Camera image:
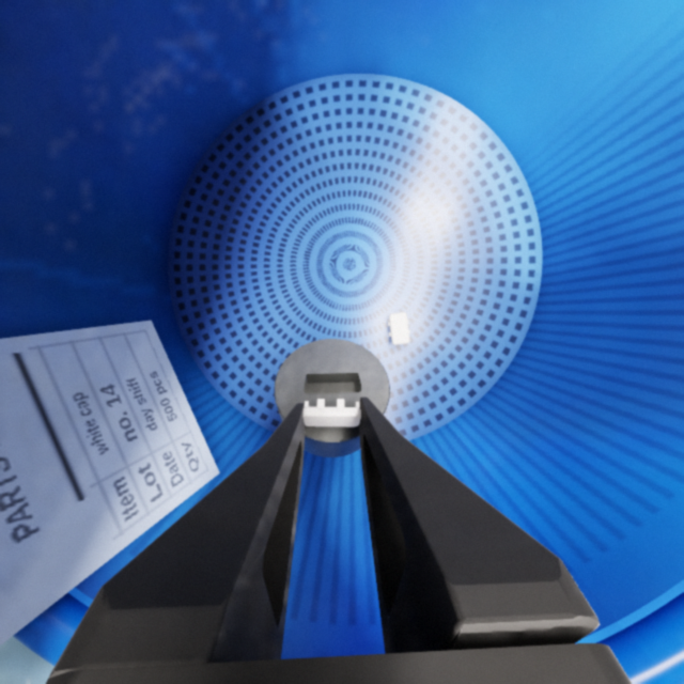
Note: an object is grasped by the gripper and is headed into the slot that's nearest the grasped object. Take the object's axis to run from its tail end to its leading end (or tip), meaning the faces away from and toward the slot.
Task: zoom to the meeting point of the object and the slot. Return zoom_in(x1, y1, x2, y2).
zoom_in(230, 360, 420, 550)
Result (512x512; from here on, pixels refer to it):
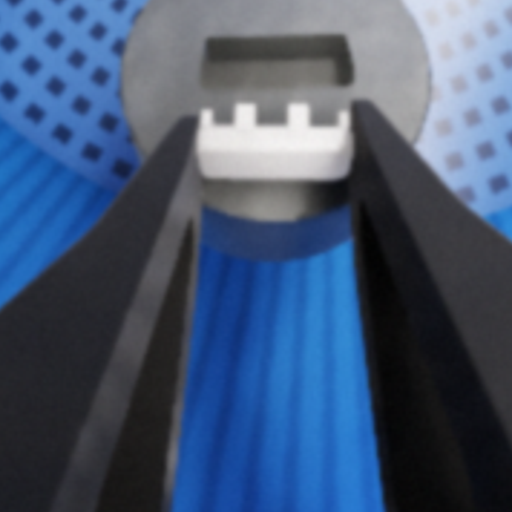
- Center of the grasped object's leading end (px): [274, 162]
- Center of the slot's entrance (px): [277, 61]
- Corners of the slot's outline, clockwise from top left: [201, 37], [349, 34], [355, 85], [199, 90]
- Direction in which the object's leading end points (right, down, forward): [-0.03, 0.60, 0.80]
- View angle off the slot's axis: 29°
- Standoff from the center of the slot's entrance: 1.1 mm
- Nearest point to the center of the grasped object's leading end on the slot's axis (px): [277, 58]
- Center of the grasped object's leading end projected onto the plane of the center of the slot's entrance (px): [274, 164]

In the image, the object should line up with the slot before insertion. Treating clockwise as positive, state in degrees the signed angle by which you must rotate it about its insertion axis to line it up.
-3°

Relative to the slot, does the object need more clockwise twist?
No.

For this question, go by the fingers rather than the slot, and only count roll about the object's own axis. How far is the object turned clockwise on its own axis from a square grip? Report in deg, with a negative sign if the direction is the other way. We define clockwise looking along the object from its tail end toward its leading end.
1

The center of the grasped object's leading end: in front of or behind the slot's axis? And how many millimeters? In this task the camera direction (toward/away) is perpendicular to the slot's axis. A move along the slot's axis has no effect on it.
19.5 mm in front

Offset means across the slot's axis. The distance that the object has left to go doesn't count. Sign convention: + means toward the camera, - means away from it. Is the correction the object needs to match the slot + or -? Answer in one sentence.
The correction is -.

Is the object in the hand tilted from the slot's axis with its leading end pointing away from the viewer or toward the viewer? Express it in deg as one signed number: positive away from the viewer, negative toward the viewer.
1
